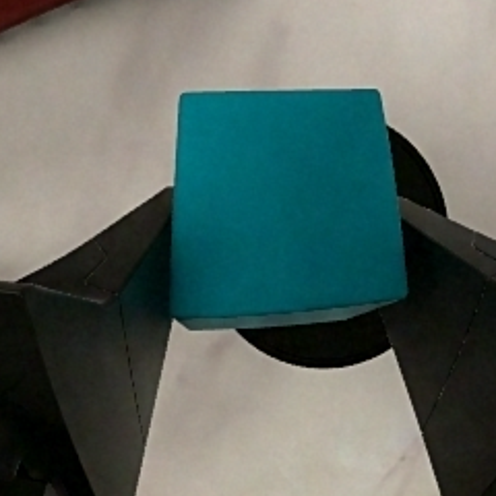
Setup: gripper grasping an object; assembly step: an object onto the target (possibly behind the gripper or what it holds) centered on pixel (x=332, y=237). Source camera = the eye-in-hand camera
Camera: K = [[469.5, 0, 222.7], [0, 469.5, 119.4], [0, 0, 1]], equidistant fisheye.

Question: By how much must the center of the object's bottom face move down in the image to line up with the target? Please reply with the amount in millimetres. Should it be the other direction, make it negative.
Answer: -0.6
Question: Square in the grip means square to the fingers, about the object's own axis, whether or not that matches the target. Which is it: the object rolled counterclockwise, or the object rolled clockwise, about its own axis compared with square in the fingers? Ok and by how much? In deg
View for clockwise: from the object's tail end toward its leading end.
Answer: 0°
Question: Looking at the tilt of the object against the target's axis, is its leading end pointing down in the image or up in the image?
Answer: Down
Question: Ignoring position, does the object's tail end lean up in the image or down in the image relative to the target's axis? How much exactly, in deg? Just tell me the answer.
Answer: 16° up
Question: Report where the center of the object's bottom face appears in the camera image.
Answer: (268, 244)
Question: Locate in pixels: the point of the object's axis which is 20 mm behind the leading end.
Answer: (279, 222)
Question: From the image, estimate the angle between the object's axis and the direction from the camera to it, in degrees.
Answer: 15
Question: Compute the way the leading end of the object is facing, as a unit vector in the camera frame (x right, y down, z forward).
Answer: [-0.03, 0.48, 0.87]
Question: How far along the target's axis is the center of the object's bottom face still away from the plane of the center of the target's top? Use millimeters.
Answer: Unclear when looking along the axis: roughly 20 to 37 mm. A side view would help.
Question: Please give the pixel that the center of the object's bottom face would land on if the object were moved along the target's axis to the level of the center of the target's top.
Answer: (256, 241)
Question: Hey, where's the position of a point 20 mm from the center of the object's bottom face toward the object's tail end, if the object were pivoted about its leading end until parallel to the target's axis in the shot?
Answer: (278, 247)
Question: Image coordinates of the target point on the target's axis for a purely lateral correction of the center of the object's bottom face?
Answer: (363, 239)
